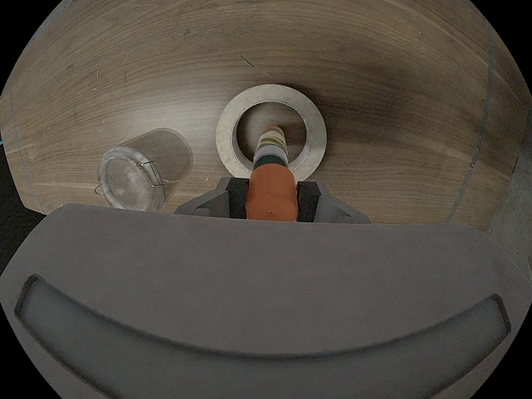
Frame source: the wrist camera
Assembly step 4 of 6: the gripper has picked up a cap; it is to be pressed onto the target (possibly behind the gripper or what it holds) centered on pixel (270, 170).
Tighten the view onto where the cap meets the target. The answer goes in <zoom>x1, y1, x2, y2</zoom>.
<zoom>210, 130, 330, 250</zoom>
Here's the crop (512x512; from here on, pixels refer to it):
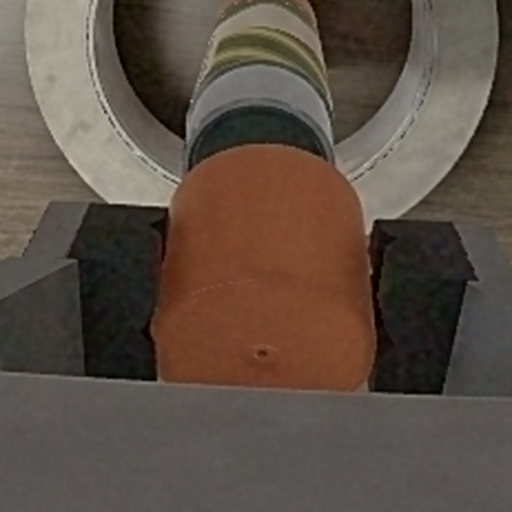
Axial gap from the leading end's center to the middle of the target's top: 18.9 mm
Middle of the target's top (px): [257, 172]
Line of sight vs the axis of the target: 23°
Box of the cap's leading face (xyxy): [168, 143, 363, 295]
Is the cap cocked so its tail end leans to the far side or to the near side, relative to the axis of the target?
Far side
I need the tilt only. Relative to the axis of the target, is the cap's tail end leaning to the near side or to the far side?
Far side
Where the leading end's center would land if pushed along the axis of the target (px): [267, 170]
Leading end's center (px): [265, 225]
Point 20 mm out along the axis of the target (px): [254, 230]
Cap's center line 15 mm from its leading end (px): [263, 302]
